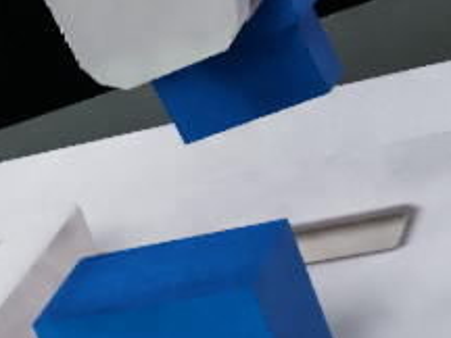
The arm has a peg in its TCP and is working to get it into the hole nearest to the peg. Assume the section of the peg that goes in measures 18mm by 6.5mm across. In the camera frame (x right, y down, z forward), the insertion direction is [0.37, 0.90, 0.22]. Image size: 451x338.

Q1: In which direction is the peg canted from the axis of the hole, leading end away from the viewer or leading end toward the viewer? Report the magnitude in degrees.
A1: 3° toward
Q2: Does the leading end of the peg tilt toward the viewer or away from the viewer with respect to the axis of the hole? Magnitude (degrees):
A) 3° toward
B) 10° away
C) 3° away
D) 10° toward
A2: A
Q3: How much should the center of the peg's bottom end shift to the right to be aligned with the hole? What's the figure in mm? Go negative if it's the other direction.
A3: 0
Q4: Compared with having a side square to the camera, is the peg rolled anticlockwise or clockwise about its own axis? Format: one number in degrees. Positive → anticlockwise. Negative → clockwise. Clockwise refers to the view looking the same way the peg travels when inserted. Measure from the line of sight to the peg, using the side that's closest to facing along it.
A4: -23
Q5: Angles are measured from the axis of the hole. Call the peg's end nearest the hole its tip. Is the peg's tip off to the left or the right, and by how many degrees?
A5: The right, 6°
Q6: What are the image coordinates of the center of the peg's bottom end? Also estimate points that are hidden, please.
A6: (263, 108)
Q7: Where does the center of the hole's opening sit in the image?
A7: (314, 243)
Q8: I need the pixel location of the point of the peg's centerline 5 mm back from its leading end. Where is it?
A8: (243, 68)
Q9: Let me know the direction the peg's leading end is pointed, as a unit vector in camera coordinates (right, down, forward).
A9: [0.47, 0.87, 0.15]
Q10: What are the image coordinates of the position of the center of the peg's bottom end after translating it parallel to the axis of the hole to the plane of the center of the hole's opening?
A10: (313, 243)
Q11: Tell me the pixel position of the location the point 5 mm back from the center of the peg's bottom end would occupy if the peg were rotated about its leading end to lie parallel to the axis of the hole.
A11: (248, 67)
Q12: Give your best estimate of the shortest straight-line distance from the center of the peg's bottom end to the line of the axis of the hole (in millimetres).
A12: 0
